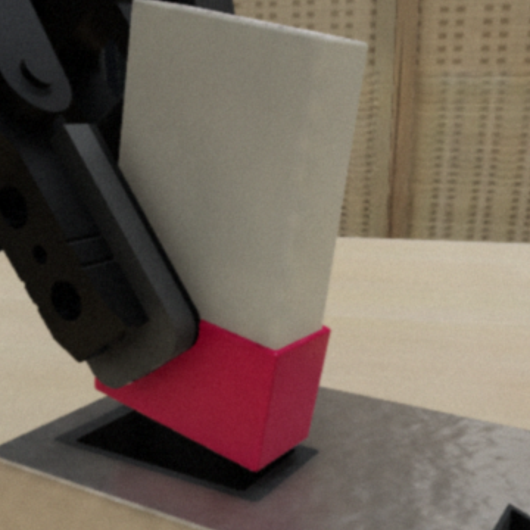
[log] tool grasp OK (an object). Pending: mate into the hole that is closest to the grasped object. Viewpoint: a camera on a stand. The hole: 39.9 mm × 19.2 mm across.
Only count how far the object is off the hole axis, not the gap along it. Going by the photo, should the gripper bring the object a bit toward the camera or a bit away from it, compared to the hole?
A bit away from the camera, 2.4 mm.

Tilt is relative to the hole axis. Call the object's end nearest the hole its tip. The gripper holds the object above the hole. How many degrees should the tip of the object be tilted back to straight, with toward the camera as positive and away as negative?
+7°

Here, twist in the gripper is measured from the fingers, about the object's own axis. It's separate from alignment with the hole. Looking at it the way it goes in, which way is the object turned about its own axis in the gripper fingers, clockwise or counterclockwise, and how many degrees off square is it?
2° clockwise

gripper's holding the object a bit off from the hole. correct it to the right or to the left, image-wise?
to the left

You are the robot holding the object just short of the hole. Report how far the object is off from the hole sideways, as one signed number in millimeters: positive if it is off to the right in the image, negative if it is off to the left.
+3.3 mm

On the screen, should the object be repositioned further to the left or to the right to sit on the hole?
It should be repositioned further to the left.

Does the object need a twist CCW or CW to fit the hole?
It needs a 3° twist CCW.

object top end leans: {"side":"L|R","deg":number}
{"side":"R","deg":8}

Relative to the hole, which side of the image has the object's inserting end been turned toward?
Left

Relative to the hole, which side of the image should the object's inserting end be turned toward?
Right
